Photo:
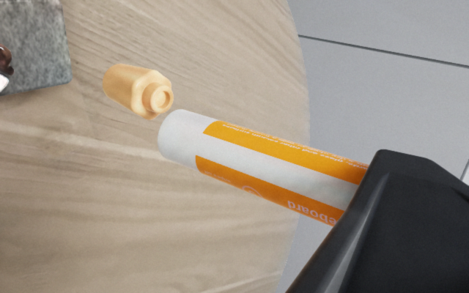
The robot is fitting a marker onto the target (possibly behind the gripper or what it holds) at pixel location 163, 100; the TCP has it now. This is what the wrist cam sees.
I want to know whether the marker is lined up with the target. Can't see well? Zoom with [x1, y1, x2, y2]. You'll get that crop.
[80, 20, 270, 210]
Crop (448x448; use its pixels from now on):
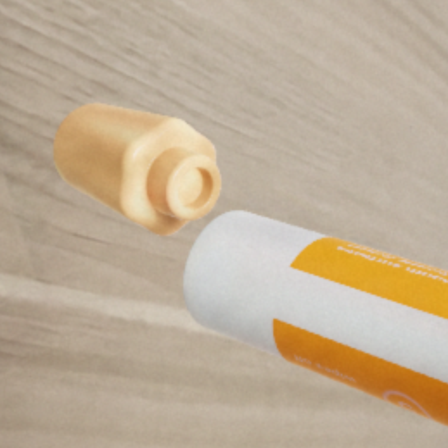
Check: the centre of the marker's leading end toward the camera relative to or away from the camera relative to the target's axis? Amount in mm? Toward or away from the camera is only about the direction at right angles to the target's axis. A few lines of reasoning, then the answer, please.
Leading end at (227, 270), target at (196, 189)
Gap along the axis ≈ 17.1 mm
Pushed straight on, it lands at (154, 235)
Its miss has a component of 19.7 px toward the camera
Scale that way ≈ 4.96 px/mm
Offset = 19.7 / 4.96 = 4.0 mm
Answer: Toward, 4.0 mm
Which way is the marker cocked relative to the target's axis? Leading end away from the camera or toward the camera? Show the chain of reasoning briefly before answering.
If it were straight, the marker would be seen about 46° from end-on
It's seen about 49° from end-on
Its back end leans 49 - 46 = 3° away from the camera, so its leading end points toward the camera
Answer: Toward
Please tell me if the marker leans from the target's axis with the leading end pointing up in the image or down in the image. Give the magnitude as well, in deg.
Down, 4 deg
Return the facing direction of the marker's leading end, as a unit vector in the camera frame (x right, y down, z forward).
[-0.81, -0.27, 0.52]
